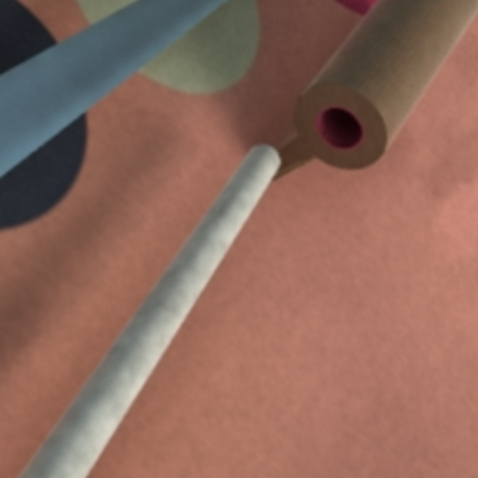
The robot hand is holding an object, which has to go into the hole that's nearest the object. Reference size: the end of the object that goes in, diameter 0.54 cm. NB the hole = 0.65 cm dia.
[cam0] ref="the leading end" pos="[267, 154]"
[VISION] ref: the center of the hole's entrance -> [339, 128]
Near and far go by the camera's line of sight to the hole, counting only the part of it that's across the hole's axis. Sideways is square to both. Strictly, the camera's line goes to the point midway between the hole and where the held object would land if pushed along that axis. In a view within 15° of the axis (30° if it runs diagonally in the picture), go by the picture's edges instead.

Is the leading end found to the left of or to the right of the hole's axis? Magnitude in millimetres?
5.8 mm left

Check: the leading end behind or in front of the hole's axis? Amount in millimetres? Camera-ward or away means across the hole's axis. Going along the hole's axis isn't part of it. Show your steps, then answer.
Leading end at [267, 154], hole at [339, 128]
Gap along the axis ≈ 7.5 mm
Pushed straight in, it lands at [289, 125]
Its miss has a component of 27.8 px away from the viewer
Scale that way ≈ 5.43 px/mm
Offset = 27.8 / 5.43 = 5.1 mm
So: 5.1 mm behind

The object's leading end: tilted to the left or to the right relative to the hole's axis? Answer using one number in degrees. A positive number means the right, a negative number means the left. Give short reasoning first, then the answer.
Leading end at [267, 154]
50 mm back along its center line: [90, 420]
If it were straight, that would be at [70, 406]
The difference has a component of 24.8 px to the right
At about 9.1 px/mm, that's 24.8 / 9.1 = 2.7 mm
Its rear end leans asin(2.7 / 50) = 3° that way, so its leading end points to the left
So: -3
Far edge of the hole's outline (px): [328, 142]
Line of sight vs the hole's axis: 40°
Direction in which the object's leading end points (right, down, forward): [0.45, -0.66, 0.60]
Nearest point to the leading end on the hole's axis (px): [318, 158]
